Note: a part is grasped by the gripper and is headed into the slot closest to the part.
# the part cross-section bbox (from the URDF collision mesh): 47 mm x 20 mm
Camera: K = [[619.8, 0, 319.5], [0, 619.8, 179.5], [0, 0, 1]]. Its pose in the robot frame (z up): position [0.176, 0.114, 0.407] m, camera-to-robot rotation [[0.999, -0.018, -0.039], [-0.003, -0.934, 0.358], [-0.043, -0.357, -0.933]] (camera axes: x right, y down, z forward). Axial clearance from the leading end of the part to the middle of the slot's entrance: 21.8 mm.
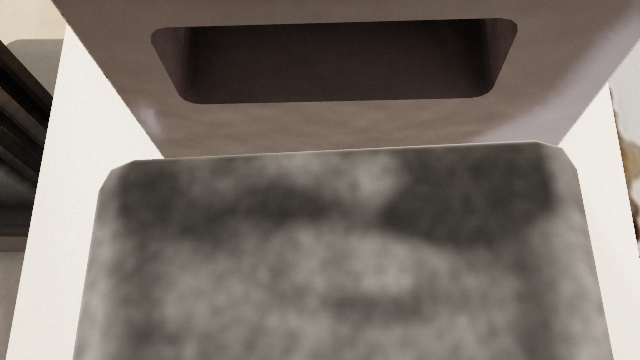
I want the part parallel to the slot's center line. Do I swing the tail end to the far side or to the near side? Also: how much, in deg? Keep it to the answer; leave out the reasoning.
far side, 3°
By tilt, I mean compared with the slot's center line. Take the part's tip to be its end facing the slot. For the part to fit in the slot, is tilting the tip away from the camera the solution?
No
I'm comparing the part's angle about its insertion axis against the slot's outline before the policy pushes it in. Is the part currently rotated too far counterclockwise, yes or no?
Yes.
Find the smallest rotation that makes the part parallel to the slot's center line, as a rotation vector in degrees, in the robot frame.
[3, 0, 0]
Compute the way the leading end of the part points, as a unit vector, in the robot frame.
[0.00, 1.00, -0.06]
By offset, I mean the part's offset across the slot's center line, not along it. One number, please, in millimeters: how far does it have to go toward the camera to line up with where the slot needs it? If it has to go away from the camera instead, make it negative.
-11.5 mm
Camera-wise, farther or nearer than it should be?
Nearer
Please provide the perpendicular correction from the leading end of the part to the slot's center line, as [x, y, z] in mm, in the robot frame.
[-0.3, 0.0, -11.5]
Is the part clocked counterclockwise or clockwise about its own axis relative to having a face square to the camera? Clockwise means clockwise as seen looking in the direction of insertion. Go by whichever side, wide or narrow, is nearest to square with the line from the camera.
counterclockwise
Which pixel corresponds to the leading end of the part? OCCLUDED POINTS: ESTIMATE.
(335, 181)
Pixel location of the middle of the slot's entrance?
(333, 66)
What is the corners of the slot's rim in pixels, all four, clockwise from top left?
(143, 28), (524, 17), (488, 97), (184, 104)
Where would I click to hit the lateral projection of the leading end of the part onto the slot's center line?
(335, 213)
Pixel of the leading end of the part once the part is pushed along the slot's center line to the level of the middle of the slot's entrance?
(333, 17)
